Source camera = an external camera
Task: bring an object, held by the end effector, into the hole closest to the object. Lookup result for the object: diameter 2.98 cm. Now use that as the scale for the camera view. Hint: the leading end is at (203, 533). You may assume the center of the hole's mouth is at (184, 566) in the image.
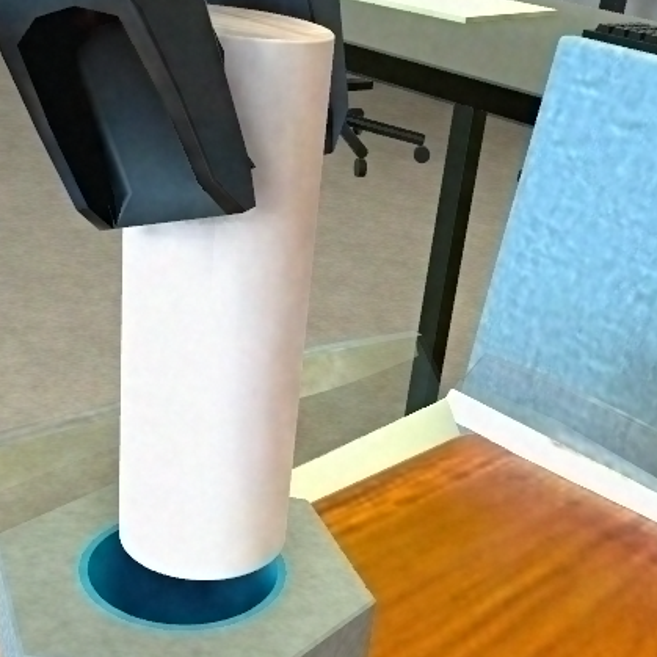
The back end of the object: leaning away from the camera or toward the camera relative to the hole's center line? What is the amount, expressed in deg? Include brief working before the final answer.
If it were straight, the object would be seen about 57° from end-on
It's seen about 57° from end-on
Its back end leans 57 - 57 = 0°
Answer: 0°
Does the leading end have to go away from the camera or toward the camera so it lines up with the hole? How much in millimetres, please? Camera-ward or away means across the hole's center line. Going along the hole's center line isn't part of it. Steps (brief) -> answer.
Leading end at (203, 533), hole at (184, 566)
Gap along the axis ≈ 5.8 mm
Pushed straight in, it lands at (201, 559)
Its miss has a component of 7.9 px away from the camera
Scale that way ≈ 3.14 px/mm
Offset = 7.9 / 3.14 = 2.5 mm
Answer: toward, 2.5 mm
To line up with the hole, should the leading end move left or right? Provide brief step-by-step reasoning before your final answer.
Leading end at (203, 533), hole at (184, 566)
Gap along the axis ≈ 5.8 mm
Pushed straight in, it lands at (201, 559)
Its miss has a component of 16.7 px right
Scale that way ≈ 5.54 px/mm
Offset = 16.7 / 5.54 = 3.0 mm
Answer: left
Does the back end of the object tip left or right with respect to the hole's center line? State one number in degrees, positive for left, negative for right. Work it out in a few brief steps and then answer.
Leading end at (203, 533)
50 mm back along its center line: (218, 273)
If it were straight, that would be at (220, 273)
The difference has a component of 2.3 px left
At about 6.32 px/mm, that's 2.3 / 6.32 = 0.4 mm
Its back end leans asin(0.4 / 50) = 0° that way
Answer: 0
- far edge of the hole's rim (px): (188, 516)
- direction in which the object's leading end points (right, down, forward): [-0.13, 0.87, 0.47]
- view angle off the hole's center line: 55°
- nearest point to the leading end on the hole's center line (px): (185, 540)
